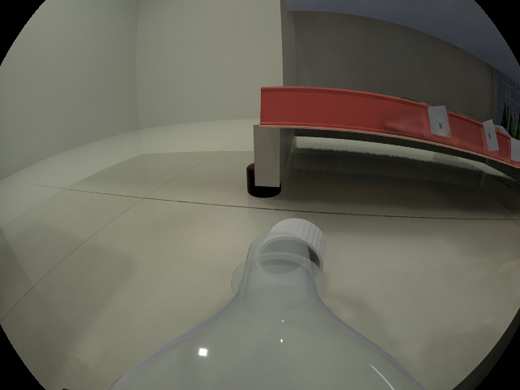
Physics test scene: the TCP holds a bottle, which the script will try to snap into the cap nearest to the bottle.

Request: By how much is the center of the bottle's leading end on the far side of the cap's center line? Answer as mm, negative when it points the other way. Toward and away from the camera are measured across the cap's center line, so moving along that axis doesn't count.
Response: -7

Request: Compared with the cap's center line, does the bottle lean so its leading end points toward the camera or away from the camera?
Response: away

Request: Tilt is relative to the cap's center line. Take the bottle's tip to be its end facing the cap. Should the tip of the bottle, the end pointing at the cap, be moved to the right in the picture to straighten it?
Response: Yes

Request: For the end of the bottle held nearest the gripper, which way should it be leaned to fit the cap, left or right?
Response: left

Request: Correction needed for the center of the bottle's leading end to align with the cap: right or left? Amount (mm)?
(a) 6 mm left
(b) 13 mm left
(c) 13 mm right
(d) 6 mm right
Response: d

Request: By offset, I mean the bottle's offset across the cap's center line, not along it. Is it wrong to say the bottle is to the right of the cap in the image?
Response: Yes
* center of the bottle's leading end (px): [278, 256]
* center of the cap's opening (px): [290, 263]
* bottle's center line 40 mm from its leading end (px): [274, 347]
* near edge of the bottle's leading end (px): [286, 231]
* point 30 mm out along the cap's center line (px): [268, 318]
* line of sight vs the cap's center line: 44 degrees
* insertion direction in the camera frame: [0.34, -0.39, 0.85]
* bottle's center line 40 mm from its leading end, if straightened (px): [237, 341]
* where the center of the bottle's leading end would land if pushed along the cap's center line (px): [281, 248]
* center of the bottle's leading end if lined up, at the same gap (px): [287, 271]
